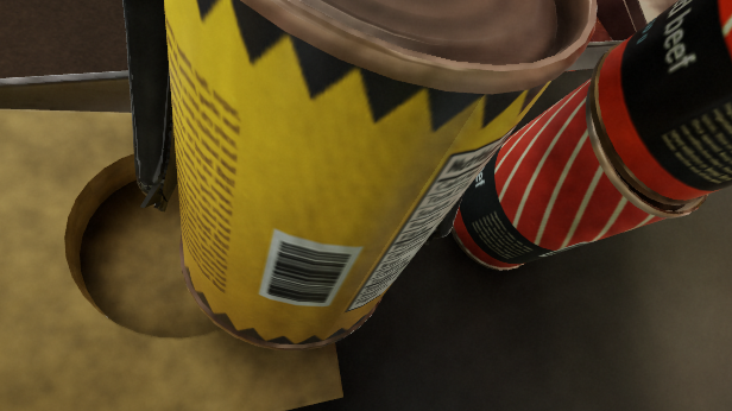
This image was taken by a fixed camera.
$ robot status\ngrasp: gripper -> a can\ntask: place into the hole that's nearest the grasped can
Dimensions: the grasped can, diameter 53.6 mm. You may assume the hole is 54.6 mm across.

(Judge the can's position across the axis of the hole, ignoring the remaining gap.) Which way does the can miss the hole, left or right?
right
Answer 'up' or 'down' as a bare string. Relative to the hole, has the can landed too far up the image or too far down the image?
down
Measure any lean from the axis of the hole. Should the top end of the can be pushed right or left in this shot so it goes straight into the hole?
Right.
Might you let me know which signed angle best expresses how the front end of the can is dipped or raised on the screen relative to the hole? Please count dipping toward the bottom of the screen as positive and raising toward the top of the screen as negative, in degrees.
+14.8°
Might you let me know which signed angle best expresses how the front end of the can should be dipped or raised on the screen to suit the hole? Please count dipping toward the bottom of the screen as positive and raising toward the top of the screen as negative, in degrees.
-14.8°
